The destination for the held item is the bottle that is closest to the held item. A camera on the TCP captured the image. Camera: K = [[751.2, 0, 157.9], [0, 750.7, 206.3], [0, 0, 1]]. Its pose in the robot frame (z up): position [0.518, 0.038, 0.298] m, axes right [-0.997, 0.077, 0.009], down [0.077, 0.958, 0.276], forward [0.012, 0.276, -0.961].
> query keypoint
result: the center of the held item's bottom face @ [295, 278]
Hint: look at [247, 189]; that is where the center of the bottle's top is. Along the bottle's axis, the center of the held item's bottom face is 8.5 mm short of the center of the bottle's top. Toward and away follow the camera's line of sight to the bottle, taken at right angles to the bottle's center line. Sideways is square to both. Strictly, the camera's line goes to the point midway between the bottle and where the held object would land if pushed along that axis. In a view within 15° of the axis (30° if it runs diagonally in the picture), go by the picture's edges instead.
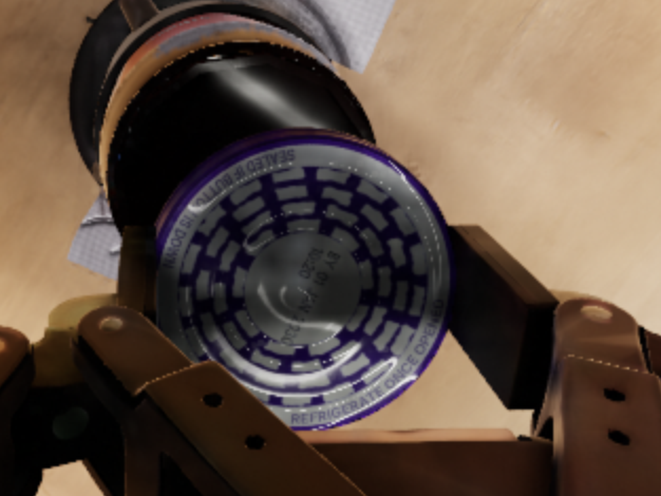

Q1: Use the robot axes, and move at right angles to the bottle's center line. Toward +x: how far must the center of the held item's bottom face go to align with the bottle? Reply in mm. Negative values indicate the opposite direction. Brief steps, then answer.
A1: Move to the right ≈ -0.9 mm, along [-0.92, -0.39, 0.00]
Move further from the camera ≈ -20.8 mm, along [-0.39, 0.92, 0.00]
x: -0.9 × -0.92 + -20.8 × -0.39 = 8.9 mm
Answer: 8.9
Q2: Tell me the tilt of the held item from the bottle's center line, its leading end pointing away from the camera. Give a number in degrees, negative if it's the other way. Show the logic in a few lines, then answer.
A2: If it were straight, the held item would be seen about 24° from end-on
It's seen about 20° from end-on
Its tail end leans 24 - 20 = 4° nearer to the camera, so its leading end points further from the camera
Answer: 4
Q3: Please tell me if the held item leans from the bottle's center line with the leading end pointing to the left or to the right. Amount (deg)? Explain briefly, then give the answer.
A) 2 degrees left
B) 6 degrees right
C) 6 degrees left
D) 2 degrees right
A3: Leading end at [295, 278]
10 mm back along its center line: [305, 293]
If it were straight, that would be at [304, 296]
The difference has a component of 2.0 px to the right
At about 4.83 px/mm, that's 2.0 / 4.83 = 0.4 mm
Its tail end leans asin(0.4 / 10) = 2° that way, so its leading end points to the left
Answer: A
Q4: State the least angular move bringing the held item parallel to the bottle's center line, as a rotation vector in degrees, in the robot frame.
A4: [-4, 1, 0]
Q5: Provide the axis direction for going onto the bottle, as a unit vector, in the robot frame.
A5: [0.00, 0.00, -1.00]
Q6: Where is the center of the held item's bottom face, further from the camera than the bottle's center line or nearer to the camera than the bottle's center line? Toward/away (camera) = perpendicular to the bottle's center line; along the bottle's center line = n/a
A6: Further
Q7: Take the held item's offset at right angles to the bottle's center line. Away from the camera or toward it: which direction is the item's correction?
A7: Toward the camera.
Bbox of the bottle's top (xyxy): [114, 55, 378, 311]
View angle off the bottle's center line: 16 degrees
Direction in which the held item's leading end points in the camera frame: [-0.02, -0.20, 0.98]
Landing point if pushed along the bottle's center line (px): [288, 265]
